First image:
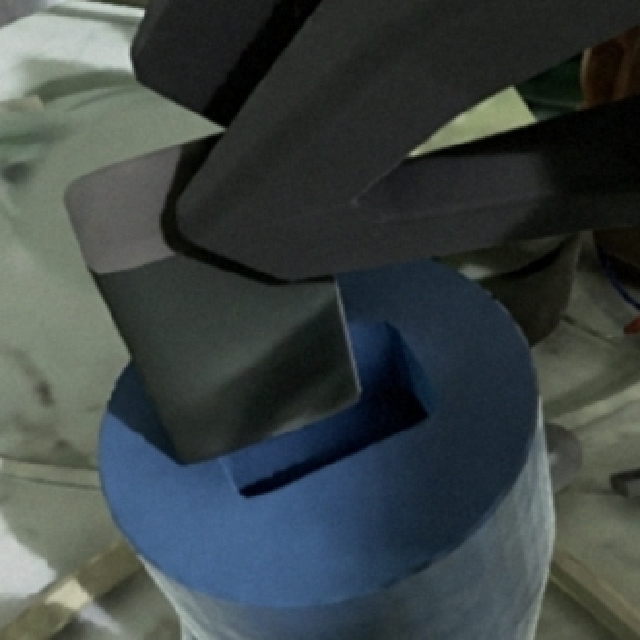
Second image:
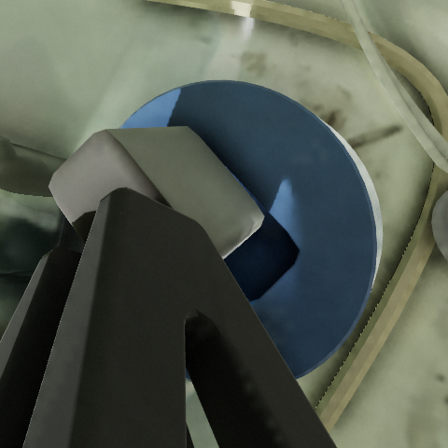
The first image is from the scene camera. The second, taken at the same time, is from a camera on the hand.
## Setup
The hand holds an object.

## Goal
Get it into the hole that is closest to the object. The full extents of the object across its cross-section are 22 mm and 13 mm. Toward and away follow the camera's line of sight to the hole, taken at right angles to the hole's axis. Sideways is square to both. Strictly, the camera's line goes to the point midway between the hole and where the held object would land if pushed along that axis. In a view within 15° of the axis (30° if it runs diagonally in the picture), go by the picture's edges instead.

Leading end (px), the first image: (261, 399)
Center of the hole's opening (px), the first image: (319, 405)
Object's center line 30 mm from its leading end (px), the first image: (203, 232)
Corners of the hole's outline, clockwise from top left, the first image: (191, 401), (389, 314), (448, 409), (240, 506)
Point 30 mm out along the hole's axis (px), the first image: (252, 230)
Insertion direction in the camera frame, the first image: [0.04, 0.57, 0.82]
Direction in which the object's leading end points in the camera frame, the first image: [-0.04, 0.53, 0.84]
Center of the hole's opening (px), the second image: (216, 226)
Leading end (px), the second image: (202, 190)
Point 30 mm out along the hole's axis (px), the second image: (160, 239)
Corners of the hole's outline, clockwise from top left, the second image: (199, 138), (306, 252), (235, 321), (137, 203)
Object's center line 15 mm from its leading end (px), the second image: (174, 200)
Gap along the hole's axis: 1.9 mm
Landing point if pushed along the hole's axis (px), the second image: (205, 190)
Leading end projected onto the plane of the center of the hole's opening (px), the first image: (265, 408)
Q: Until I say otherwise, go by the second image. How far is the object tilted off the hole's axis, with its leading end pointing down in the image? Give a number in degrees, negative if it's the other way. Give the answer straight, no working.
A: -5
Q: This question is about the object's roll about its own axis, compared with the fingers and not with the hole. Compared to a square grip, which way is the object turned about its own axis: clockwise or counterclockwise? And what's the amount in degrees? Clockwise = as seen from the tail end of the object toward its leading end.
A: Counterclockwise, 10°
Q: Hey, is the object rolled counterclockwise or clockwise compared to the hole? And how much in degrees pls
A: Clockwise, 3°
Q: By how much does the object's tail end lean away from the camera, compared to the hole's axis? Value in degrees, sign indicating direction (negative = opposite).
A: 2
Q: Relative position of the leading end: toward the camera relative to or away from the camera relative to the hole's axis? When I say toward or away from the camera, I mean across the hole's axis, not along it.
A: Away
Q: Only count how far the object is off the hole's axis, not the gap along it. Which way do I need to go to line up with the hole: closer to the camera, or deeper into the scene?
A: Closer to the camera.
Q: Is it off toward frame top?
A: Yes
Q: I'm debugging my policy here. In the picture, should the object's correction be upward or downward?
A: Downward
